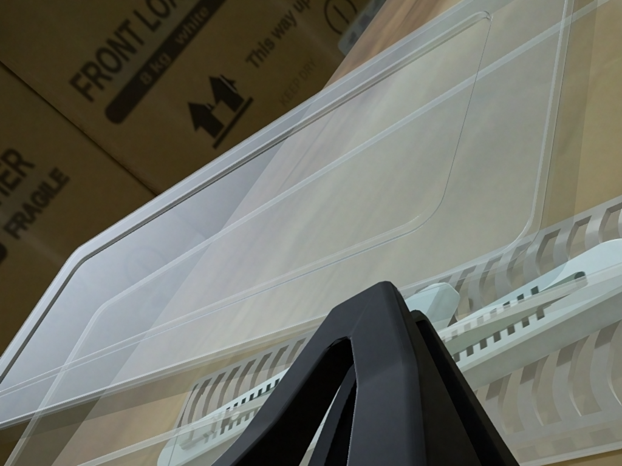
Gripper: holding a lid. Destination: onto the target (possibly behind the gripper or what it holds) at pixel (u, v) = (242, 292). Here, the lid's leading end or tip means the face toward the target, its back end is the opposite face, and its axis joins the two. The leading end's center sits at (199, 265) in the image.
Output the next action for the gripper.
Roll the lid 6° counterclockwise, as seen from its back end. Shift the lid 2.4 mm up in the image and 7.0 mm toward the camera. Then push it straight on.
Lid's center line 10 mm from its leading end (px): (177, 247)
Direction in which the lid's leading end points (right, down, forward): [0.68, 0.62, 0.39]
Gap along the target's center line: 15.7 mm
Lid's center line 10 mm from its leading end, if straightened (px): (177, 247)
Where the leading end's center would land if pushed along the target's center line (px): (232, 292)
